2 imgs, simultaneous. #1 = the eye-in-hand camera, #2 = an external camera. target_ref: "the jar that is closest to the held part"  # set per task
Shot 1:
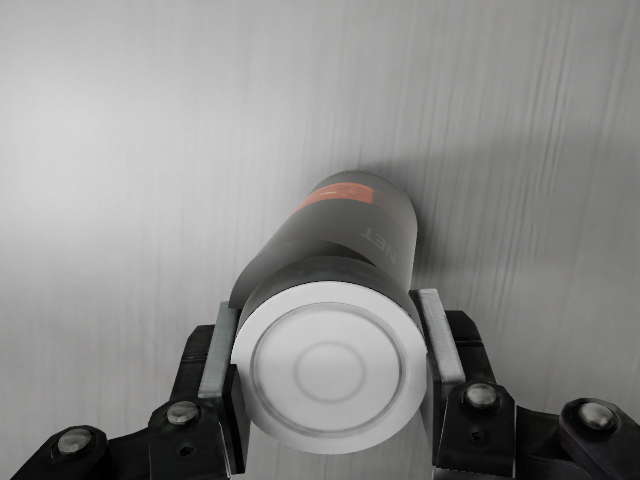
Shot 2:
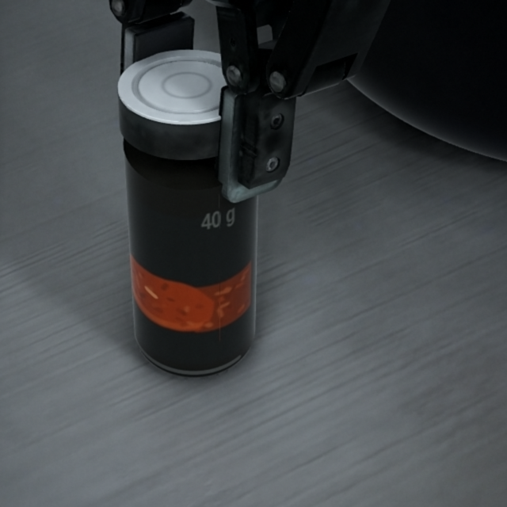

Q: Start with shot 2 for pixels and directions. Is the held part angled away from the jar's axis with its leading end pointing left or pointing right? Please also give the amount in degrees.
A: 0°
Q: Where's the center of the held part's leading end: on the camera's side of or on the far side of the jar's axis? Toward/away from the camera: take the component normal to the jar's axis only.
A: far side
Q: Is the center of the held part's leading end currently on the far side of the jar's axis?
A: yes
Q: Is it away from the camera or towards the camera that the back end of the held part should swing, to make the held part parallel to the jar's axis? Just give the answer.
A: towards
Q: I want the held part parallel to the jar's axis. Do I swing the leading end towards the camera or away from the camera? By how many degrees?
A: away, 10°
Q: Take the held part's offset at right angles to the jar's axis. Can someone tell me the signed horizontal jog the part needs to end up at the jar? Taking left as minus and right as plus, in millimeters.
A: +1.0 mm
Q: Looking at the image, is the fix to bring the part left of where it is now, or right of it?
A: The fix is to bring it right.
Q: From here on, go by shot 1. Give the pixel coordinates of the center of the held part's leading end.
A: [329, 341]
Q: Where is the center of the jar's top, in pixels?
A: [313, 326]
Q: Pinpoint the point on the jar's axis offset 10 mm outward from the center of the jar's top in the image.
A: [306, 344]
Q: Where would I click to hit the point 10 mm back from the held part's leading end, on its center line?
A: [329, 365]
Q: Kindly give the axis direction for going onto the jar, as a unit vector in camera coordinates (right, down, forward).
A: [0.16, -0.27, 0.95]
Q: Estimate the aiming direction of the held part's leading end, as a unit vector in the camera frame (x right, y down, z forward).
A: [0.01, -0.38, 0.93]
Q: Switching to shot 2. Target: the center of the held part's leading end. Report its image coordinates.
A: [187, 121]
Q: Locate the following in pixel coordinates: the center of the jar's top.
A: [191, 141]
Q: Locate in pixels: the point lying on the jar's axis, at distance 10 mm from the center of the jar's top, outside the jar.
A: [190, 116]
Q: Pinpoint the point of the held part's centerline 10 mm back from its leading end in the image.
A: [187, 93]
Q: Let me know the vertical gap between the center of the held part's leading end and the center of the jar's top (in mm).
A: 3.8 mm
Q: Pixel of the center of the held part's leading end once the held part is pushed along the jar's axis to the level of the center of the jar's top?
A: [187, 131]
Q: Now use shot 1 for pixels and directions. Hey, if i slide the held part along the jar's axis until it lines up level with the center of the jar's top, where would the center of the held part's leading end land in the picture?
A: [332, 334]
